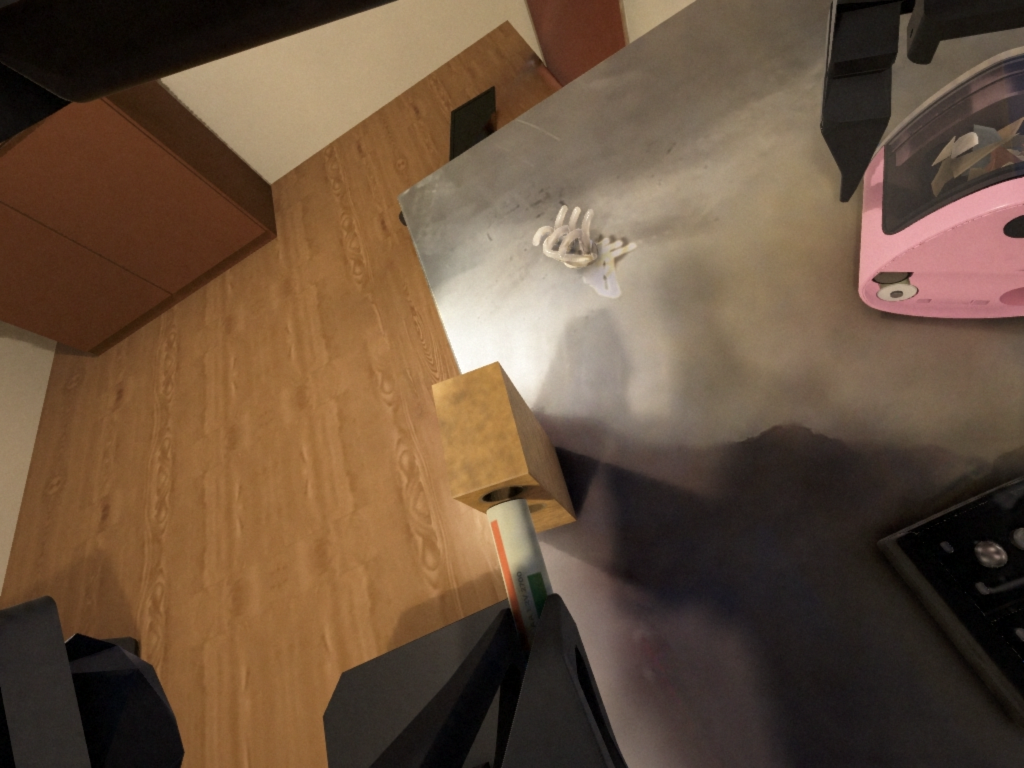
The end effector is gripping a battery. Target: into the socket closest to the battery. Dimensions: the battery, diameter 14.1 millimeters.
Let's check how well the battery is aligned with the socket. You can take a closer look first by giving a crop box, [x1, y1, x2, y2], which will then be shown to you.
[410, 430, 600, 620]
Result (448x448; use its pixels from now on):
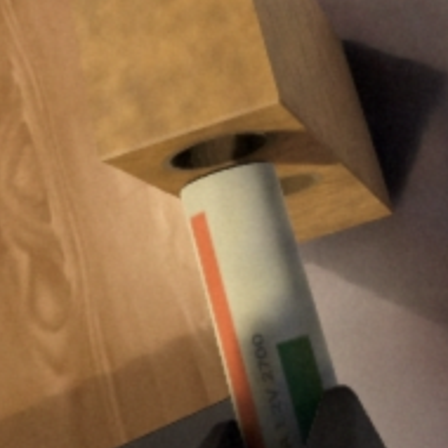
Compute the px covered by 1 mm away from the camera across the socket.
1.8
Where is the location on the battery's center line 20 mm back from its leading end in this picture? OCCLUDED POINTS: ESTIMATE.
[265, 316]
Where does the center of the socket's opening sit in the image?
[219, 151]
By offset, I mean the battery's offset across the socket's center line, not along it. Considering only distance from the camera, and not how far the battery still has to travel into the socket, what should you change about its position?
Move it farther from the camera
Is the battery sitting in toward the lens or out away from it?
in
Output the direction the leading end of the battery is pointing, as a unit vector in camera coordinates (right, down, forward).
[-0.27, -0.86, 0.43]
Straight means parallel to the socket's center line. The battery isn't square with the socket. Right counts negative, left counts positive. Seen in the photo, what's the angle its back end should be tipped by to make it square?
2°
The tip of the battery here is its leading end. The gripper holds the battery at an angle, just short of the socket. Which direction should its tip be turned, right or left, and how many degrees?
Right, 2 degrees
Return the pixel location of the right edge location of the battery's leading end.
[273, 160]
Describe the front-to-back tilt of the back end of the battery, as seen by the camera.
Leaning away from the camera
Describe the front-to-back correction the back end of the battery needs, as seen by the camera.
Leaning toward the camera
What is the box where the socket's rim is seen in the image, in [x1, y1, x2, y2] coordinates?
[170, 133, 267, 169]
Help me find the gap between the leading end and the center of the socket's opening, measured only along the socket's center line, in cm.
0.4
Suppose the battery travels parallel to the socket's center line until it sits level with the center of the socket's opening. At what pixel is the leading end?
[219, 144]
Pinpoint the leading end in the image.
[226, 174]
